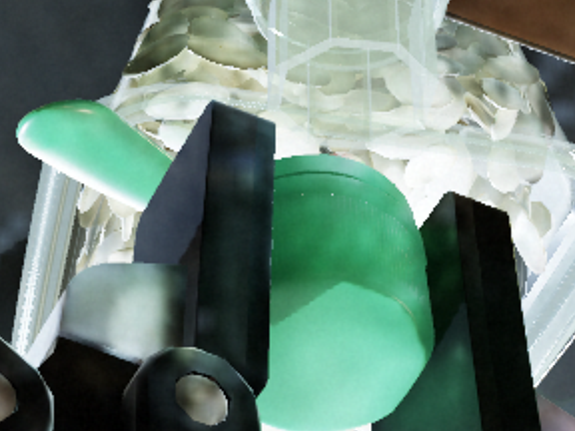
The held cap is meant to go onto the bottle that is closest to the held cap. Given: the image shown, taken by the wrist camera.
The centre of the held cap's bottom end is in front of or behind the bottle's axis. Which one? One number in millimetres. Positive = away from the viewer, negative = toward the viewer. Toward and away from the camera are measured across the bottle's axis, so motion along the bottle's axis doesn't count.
+9.1
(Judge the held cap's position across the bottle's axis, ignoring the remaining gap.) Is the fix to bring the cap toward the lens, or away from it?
Toward the lens, 9.1 mm.
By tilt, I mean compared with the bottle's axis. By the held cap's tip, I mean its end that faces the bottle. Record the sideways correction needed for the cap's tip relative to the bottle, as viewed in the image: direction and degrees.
Right, 2°
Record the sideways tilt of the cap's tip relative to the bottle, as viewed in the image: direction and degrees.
Left, 2°
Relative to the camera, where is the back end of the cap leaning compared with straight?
Toward the camera
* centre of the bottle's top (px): (351, 96)
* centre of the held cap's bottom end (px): (310, 238)
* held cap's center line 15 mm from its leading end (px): (316, 327)
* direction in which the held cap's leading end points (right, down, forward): [-0.02, -0.60, 0.80]
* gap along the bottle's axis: 13.7 mm
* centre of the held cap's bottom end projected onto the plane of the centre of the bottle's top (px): (309, 146)
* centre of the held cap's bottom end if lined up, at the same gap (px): (354, 189)
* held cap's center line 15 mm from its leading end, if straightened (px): (311, 349)
